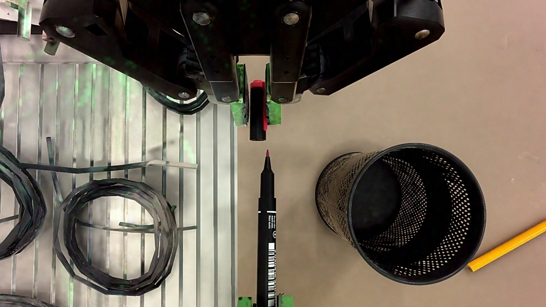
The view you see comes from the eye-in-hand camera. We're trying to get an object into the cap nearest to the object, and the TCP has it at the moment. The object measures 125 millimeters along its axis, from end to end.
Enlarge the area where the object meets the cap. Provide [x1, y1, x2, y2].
[220, 100, 320, 200]
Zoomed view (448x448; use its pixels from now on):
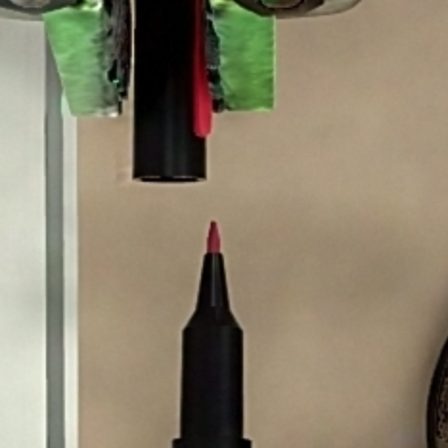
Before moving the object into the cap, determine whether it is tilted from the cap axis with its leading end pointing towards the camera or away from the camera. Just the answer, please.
Away
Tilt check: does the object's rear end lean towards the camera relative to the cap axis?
Yes
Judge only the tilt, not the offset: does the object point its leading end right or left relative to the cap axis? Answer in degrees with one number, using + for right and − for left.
1
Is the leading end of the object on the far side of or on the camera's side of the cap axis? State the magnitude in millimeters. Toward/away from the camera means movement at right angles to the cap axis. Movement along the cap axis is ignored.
Hard to tell from this view: probably between 9.0 mm to the camera's side and 4.0 mm to the far side. I'd look again from closer, or from another side.
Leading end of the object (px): [213, 220]
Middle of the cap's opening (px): [169, 179]
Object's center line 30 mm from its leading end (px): [211, 433]
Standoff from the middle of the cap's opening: 6.1 mm
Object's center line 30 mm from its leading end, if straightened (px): [213, 433]
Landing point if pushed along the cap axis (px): [213, 177]
